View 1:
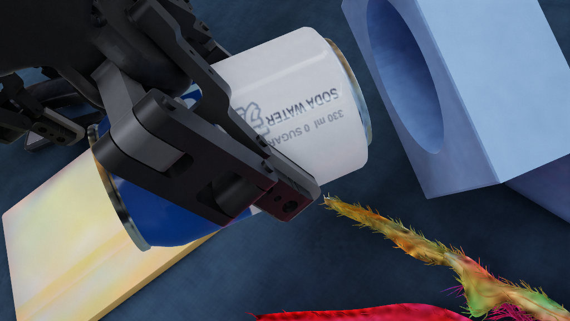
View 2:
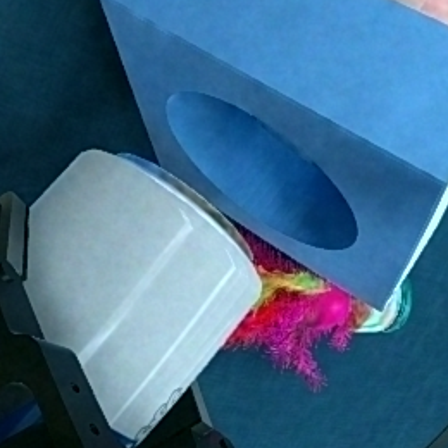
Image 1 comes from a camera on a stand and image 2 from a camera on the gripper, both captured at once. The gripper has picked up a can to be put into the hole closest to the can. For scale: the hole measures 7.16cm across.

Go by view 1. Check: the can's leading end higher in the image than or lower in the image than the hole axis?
Higher
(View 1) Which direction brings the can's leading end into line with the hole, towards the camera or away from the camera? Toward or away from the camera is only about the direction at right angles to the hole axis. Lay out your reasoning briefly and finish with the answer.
View 1: leading end at [347, 91], hole at [402, 75]
View 2: leading end at [183, 209], hole at [256, 176]
Let g be the gap along the axis, d the offset away from view 1's camera, and s the offset downward in view 1
s ≈ -2.9 mm
In view 1 it looks 24.3 mm out along the axis: 0.96 g + 0.27 d = 24.3
In view 2 it looks -10.4 mm across the axis (right is positive): -0.98 d + 0.17 s = -10.4
Solving: g = 22.5 mm, d = 10.1 mm
Answer: Towards
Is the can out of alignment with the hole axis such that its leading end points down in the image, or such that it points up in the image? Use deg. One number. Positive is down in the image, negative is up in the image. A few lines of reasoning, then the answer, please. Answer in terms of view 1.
Leading end at [347, 91]
50 mm back along its center line: [242, 136]
If it were straight, that would be at [242, 135]
The difference has a component of 0.8 px down in the image
At about 2.32 px/mm, that's 0.8 / 2.32 = 0.3 mm
Its rear end leans asin(0.3 / 50) = 0° that way
Answer: 0
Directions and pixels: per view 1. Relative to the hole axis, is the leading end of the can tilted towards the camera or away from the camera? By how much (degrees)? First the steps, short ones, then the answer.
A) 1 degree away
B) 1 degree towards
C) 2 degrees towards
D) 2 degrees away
If it were straight, the can would be seen about 79° from end-on
It's seen about 77° from end-on
Its rear end leans 79 - 77 = 2° towards the camera, so its leading end points away from the camera
Answer: D
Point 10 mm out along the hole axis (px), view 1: [381, 84]
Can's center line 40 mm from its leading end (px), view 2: [93, 313]
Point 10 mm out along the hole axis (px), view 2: [236, 201]
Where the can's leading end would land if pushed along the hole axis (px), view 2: [231, 154]
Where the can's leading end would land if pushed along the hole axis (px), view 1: [394, 72]
